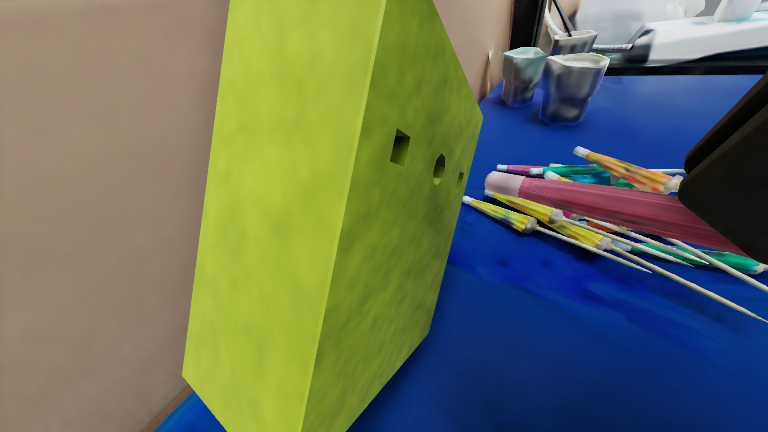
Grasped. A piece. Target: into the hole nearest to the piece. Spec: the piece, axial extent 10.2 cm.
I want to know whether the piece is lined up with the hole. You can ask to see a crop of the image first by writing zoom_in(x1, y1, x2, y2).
zoom_in(380, 30, 630, 280)
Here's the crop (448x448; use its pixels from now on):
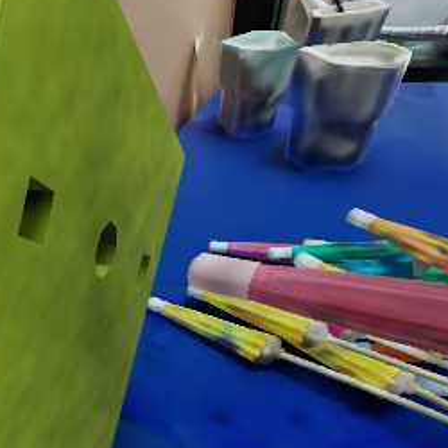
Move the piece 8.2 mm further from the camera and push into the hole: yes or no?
No. Tilt the piece's back end 12 degrees further from the camera, pivoting on its leading end. Then make that move, and push it straight in.
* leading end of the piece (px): (191, 270)
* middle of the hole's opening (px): (106, 250)
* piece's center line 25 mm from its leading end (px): (430, 317)
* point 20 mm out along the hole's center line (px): (233, 270)
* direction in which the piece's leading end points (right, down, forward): [-0.71, -0.29, 0.65]
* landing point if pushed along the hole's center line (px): (88, 252)
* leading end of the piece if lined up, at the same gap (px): (202, 265)
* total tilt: 12 degrees
